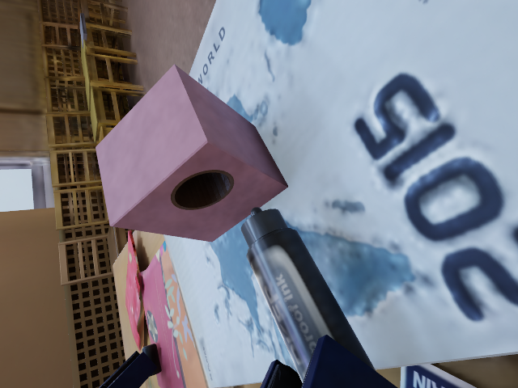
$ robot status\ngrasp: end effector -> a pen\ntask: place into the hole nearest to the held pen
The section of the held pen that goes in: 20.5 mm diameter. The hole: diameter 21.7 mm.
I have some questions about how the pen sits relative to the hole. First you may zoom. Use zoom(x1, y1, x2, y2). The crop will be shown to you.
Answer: zoom(130, 100, 410, 380)
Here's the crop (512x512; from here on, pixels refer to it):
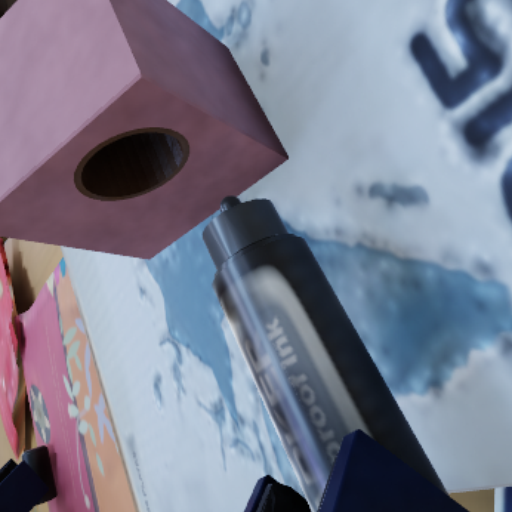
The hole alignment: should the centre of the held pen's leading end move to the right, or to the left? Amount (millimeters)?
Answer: 15.1 mm left
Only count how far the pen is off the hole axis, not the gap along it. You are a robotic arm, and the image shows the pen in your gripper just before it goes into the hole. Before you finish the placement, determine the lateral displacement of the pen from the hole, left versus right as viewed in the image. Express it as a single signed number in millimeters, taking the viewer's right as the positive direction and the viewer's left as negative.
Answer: +15.1 mm
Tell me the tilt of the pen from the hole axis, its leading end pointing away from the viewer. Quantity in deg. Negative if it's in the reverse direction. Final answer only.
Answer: -2
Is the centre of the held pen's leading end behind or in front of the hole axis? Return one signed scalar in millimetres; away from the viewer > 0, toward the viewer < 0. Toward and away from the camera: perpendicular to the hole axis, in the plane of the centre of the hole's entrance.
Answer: 5.8
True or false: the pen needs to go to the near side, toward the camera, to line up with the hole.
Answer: True
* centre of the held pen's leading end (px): (226,197)
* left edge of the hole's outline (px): (84,187)
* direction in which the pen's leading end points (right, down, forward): [-0.42, -0.79, 0.44]
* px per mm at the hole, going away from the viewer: 2.7
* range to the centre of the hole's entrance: 11.7 cm
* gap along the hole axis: 12.1 mm
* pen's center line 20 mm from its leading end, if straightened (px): (265,282)
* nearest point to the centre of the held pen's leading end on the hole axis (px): (152,215)
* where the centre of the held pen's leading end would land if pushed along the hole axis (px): (205,152)
